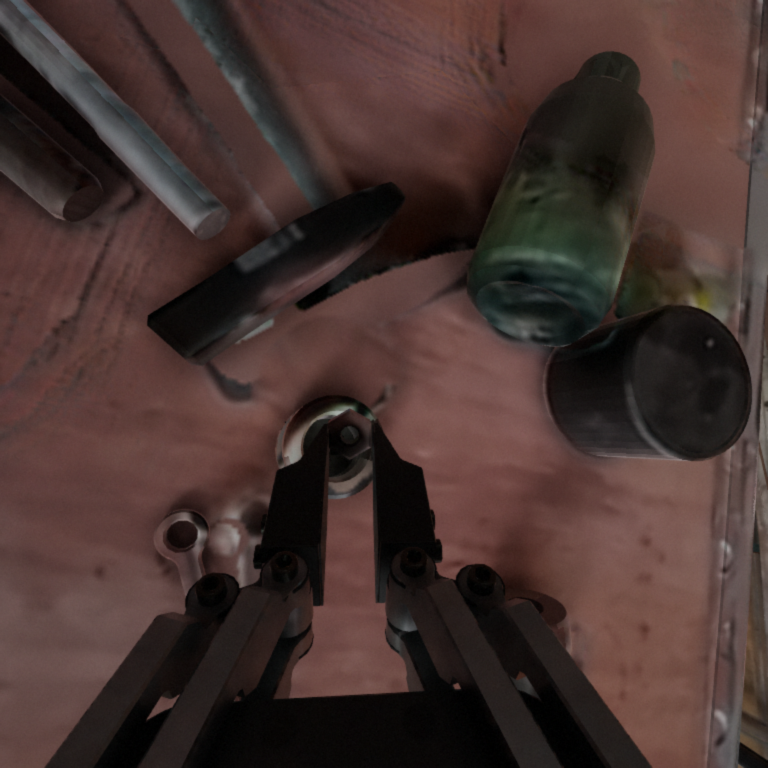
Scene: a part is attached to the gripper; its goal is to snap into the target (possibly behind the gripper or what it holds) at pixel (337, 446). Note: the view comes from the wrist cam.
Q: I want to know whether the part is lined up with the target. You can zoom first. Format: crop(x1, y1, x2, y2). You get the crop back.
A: crop(270, 330, 460, 520)
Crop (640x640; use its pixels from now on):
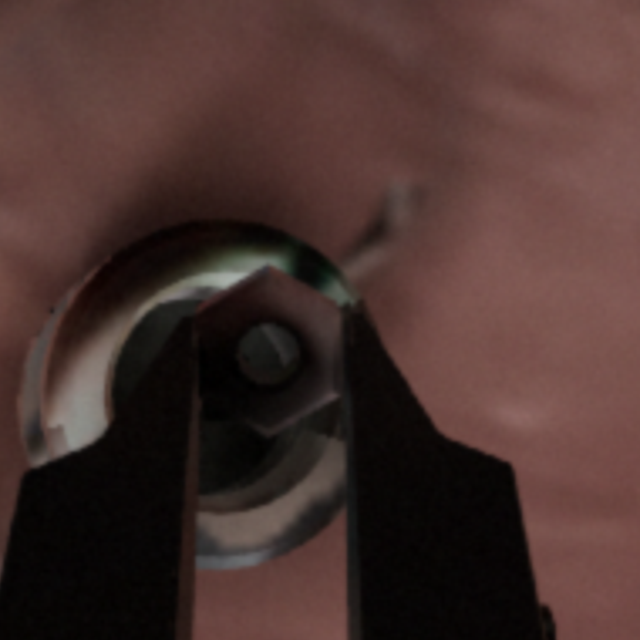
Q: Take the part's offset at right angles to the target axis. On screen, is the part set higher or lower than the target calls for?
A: higher
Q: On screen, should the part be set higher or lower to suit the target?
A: lower
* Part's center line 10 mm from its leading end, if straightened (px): (290, 339)
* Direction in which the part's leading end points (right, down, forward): [-0.07, -0.03, 1.00]
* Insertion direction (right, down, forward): [-0.28, 0.12, 0.95]
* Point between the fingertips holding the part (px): (269, 313)
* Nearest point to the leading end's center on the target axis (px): (246, 393)
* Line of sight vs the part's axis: 8°
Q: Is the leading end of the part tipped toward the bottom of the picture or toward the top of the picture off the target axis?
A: Up
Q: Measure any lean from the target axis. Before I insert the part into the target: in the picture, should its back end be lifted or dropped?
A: Lifted
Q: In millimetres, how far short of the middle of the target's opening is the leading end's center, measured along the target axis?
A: Unclear from nearly end-on: probably 0 to 15 mm. A look from the side would help.
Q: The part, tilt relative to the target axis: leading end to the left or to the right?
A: Right
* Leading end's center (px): (268, 341)
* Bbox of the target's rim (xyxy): [107, 275, 338, 510]
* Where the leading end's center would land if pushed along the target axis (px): (247, 342)
